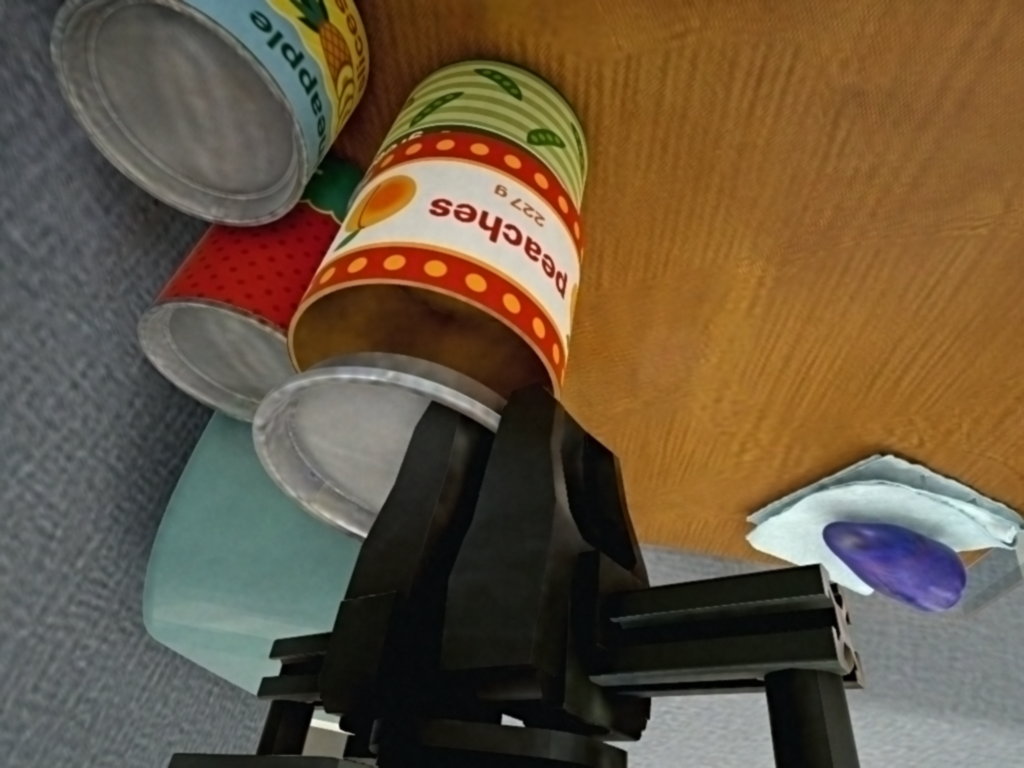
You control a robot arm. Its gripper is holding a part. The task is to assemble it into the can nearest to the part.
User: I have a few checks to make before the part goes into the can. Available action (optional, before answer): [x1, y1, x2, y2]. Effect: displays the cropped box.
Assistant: [160, 70, 650, 560]
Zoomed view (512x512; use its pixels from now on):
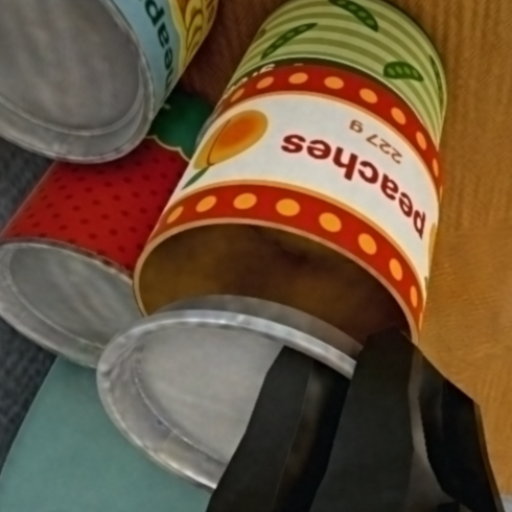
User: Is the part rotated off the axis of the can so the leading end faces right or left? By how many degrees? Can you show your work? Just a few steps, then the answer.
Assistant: Leading end at (269, 399)
10 mm back along its center line: (253, 438)
If it were straight, that would be at (255, 441)
The difference has a component of 3.0 px left
At about 4.99 px/mm, that's 3.0 / 4.99 = 0.6 mm
Its rear end leans asin(0.6 / 10) = 3° that way, so its leading end points right
Final answer: 3° right
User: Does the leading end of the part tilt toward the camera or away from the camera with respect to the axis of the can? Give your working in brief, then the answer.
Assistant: If it were straight, the part would be seen about 61° from end-on
It's seen about 56° from end-on
Its rear end leans 61 - 56 = 5° toward the camera, so its leading end points away from the camera
Final answer: away
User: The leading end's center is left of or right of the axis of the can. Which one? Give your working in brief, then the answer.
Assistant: Leading end at (269, 399), can at (275, 326)
Gap along the axis ≈ 18.5 mm
Pushed straight in, it lands at (291, 330)
Its miss has a component of 16.6 px right
Scale that way ≈ 4.42 px/mm
Offset = 16.6 / 4.42 = 3.8 mm
Final answer: right
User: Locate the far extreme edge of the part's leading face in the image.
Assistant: (245, 464)
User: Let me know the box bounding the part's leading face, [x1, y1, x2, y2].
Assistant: [132, 293, 409, 477]
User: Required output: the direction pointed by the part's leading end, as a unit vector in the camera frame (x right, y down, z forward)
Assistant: [0.21, -0.71, 0.67]
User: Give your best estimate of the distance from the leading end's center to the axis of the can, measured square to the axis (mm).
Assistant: 3.8
